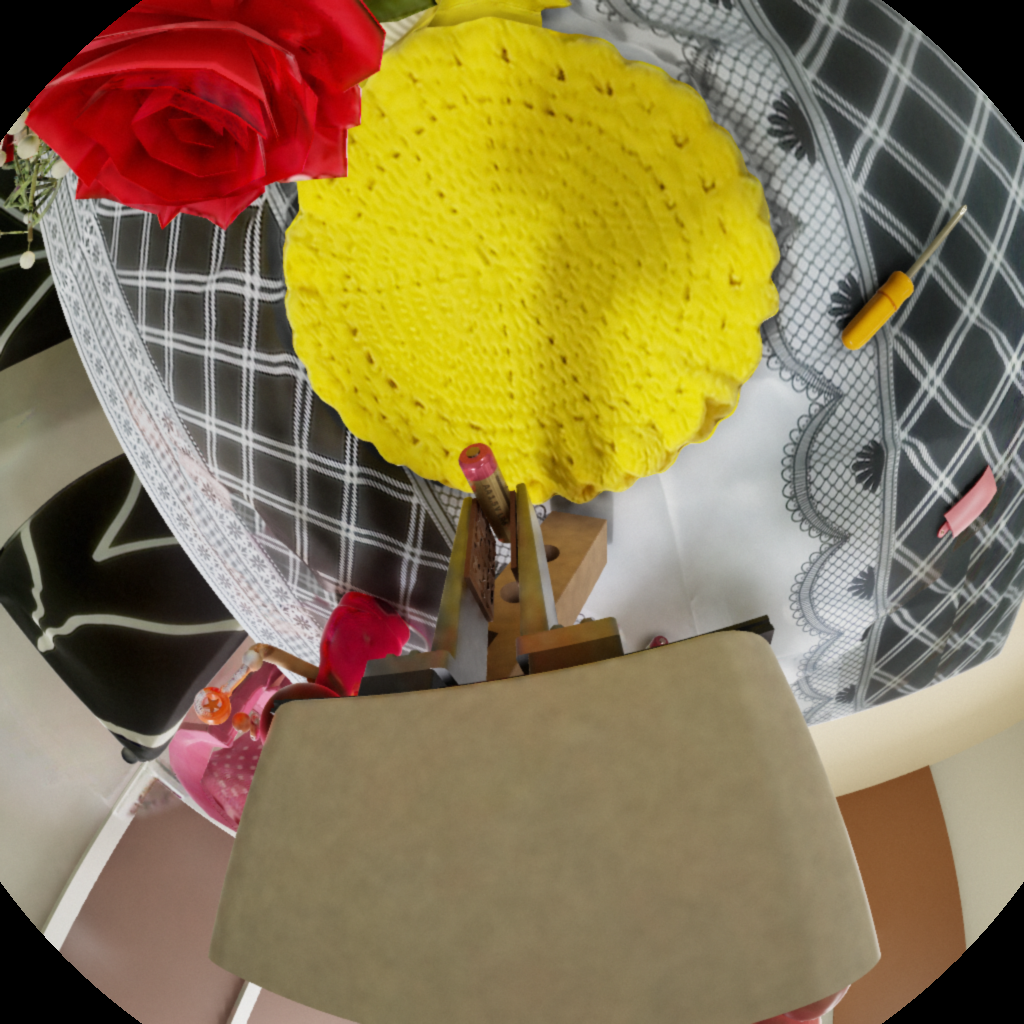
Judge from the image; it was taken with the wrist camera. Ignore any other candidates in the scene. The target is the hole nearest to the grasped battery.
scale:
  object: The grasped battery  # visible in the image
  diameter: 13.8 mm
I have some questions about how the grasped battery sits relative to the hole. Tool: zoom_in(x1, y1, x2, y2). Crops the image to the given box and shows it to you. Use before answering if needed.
zoom_in(390, 390, 620, 620)
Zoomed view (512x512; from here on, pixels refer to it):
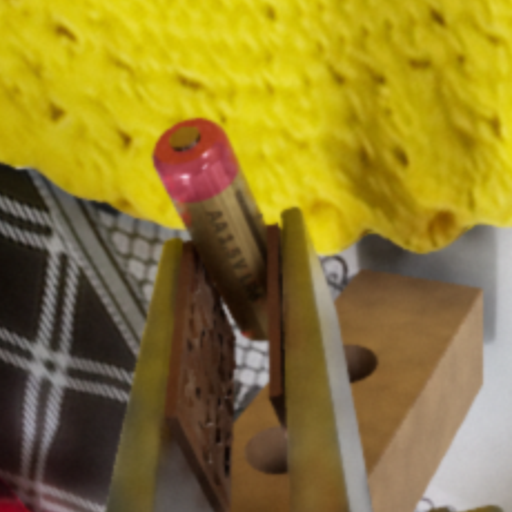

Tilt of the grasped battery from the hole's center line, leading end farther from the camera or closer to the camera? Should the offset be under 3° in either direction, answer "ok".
farther

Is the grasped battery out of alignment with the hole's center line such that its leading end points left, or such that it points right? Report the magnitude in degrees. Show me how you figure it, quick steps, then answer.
Leading end at (269, 316)
50 mm back along its center line: (184, 136)
If it were straight, that would be at (236, 84)
The difference has a component of 57.5 px left
At about 5.73 px/mm, that's 57.5 / 5.73 = 10.0 mm
Its rear end leans asin(10.0 / 50) = 12° that way, so its leading end points right
=> right, 12°

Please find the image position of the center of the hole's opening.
(280, 449)

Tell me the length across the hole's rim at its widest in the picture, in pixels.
74 px

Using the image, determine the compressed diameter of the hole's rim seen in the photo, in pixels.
48 px

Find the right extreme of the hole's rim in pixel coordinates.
(317, 443)

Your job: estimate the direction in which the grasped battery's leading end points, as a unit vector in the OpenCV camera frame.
[0.29, 0.64, 0.71]

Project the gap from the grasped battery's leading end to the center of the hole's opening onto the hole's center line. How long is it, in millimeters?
35.6 mm

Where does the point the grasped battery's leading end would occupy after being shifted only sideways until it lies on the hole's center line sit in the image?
(261, 317)

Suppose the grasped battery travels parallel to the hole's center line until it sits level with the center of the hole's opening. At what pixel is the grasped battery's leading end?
(288, 448)

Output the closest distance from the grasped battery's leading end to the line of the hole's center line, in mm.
1.7 mm

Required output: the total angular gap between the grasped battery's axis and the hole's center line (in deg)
20°
